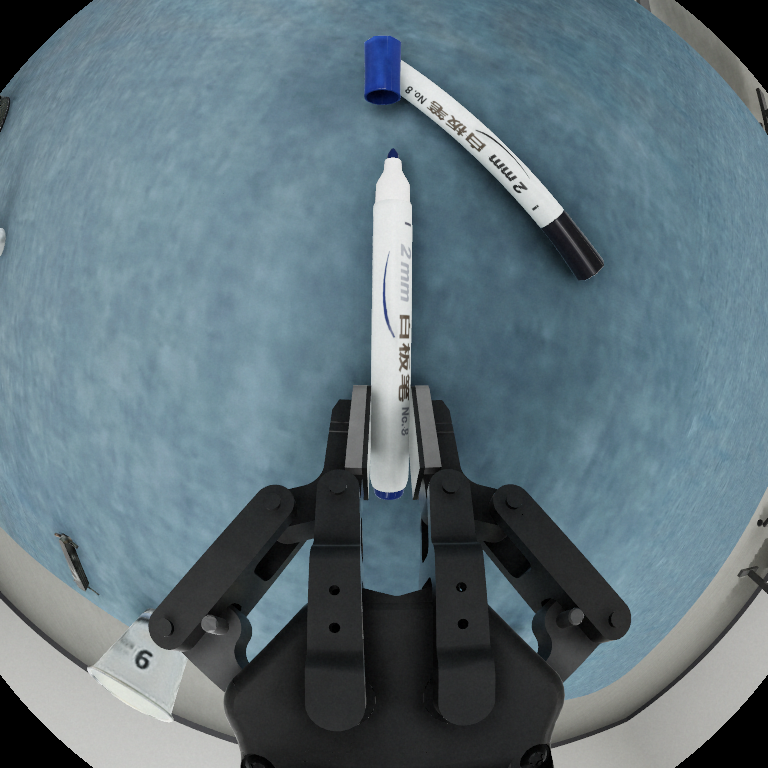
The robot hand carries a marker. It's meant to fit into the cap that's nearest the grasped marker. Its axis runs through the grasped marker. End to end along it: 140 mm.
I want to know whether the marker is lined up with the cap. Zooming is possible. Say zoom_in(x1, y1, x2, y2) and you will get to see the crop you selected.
zoom_in(330, 60, 490, 220)
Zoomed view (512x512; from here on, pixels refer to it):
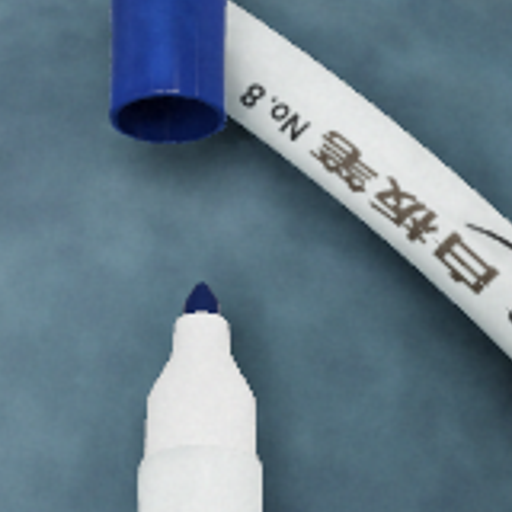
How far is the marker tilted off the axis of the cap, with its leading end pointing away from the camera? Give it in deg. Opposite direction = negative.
10
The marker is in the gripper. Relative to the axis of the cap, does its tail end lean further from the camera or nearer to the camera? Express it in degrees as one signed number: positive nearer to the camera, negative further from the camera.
10
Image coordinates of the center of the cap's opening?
(168, 119)
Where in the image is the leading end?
(201, 285)
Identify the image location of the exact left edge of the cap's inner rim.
(115, 120)
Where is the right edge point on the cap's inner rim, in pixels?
(220, 120)
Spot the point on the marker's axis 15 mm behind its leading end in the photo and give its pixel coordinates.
(201, 386)
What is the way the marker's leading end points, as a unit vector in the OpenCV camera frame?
[0.01, -0.99, -0.16]
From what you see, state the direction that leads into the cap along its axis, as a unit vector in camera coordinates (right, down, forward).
[0.01, -0.94, -0.33]
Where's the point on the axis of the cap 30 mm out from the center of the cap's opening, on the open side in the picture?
(166, 319)
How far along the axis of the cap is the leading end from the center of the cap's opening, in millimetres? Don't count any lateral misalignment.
24 mm
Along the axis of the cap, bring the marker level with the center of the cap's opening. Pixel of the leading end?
(202, 127)
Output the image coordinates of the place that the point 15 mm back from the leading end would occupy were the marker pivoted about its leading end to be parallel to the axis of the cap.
(201, 393)
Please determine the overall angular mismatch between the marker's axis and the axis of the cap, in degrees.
10
